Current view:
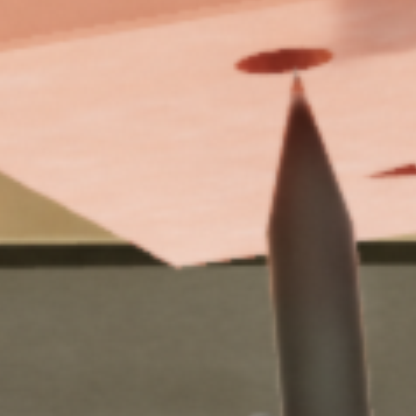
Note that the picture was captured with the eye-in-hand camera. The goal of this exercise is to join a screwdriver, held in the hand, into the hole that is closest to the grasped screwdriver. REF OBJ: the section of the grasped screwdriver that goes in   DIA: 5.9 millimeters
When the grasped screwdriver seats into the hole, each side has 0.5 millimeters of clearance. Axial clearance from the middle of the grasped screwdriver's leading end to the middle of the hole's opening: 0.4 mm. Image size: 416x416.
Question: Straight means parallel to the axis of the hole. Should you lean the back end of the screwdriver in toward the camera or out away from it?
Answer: away
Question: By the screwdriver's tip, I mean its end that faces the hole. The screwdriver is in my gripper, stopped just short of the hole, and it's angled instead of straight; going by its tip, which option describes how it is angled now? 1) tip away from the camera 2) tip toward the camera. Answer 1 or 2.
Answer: 1
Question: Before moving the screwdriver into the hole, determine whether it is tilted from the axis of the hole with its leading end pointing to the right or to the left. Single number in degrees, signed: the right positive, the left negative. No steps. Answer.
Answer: 1
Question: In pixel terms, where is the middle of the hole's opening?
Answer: [284, 61]
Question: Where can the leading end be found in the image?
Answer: [295, 66]
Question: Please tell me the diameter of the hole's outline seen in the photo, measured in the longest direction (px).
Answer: 99
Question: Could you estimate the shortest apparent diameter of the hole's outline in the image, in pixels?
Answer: 24
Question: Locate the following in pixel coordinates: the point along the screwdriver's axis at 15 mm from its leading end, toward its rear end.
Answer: [314, 270]
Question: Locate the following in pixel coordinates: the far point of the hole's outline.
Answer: [285, 72]
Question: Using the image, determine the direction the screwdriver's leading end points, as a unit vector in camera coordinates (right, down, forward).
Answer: [-0.07, -0.93, 0.35]
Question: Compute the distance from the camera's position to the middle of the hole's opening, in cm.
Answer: 18.5 cm
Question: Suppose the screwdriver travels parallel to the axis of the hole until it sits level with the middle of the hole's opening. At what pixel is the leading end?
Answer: [294, 61]
